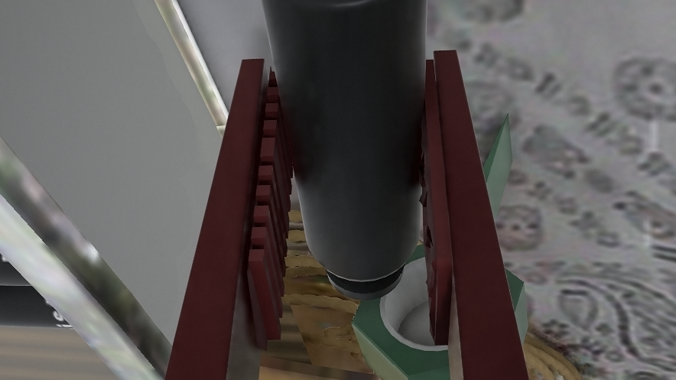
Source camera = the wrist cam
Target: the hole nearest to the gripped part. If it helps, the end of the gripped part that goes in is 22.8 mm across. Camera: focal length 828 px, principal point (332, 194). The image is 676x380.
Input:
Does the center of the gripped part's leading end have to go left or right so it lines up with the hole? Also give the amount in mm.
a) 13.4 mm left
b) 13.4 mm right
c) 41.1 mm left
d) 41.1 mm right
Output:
b
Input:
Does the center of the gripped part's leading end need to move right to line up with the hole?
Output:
Yes
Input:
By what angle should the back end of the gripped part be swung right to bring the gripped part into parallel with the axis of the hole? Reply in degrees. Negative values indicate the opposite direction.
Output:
-6.8
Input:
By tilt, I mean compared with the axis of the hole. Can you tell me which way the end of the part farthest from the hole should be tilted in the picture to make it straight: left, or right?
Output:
Left
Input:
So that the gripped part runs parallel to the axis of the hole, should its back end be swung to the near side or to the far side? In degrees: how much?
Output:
9.4° to the far side
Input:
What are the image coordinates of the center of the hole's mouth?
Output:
(436, 300)
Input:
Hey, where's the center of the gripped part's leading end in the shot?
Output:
(365, 268)
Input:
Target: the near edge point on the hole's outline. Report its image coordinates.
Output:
(449, 344)
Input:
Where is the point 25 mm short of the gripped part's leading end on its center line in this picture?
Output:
(359, 204)
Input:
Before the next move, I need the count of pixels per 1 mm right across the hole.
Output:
4.4
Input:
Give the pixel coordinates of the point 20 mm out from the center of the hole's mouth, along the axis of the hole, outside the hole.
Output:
(424, 247)
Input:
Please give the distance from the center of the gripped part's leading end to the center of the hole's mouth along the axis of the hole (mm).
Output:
15.9
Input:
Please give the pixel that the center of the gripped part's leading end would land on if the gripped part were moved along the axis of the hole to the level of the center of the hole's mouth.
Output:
(378, 309)
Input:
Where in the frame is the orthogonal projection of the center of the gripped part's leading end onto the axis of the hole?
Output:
(427, 258)
